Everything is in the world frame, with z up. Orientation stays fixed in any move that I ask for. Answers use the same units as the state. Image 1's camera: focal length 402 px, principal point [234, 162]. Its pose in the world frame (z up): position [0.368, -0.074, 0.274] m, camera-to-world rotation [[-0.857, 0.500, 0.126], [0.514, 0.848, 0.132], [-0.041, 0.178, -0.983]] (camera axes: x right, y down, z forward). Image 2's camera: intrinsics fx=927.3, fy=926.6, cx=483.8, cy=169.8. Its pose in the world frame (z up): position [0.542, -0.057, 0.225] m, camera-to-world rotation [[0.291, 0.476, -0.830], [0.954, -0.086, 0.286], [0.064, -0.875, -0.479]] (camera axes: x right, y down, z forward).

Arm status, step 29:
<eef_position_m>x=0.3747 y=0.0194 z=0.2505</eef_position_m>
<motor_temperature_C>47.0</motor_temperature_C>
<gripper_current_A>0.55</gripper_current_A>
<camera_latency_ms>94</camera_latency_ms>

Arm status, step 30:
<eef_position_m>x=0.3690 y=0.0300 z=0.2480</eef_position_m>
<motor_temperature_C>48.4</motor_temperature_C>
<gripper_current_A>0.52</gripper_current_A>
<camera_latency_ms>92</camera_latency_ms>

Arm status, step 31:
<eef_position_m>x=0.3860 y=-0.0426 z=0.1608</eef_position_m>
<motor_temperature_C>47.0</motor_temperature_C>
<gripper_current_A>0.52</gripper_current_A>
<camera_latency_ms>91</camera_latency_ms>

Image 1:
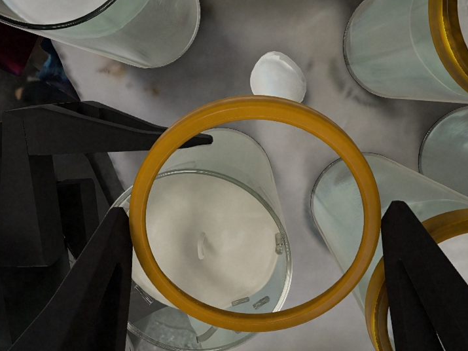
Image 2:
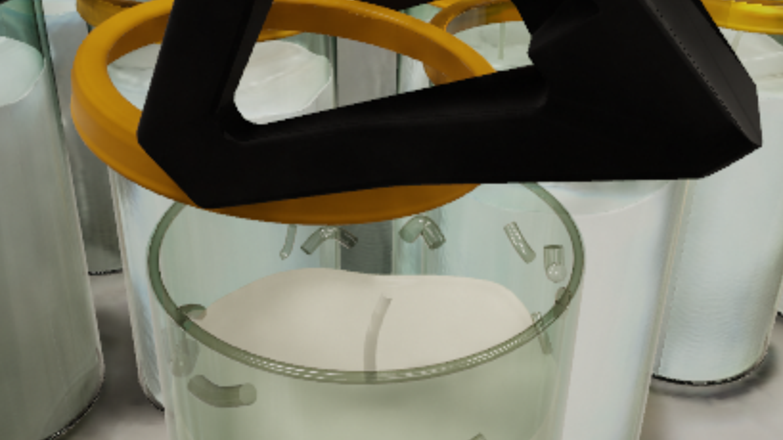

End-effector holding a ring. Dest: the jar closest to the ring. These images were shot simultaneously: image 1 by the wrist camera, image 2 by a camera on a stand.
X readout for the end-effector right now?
0.3860

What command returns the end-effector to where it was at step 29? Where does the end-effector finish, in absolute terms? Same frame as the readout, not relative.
x=0.3747 y=0.0194 z=0.2505

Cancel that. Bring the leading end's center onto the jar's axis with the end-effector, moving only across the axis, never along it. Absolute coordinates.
x=0.4152 y=-0.0349 z=0.1608

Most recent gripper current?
0.52 A
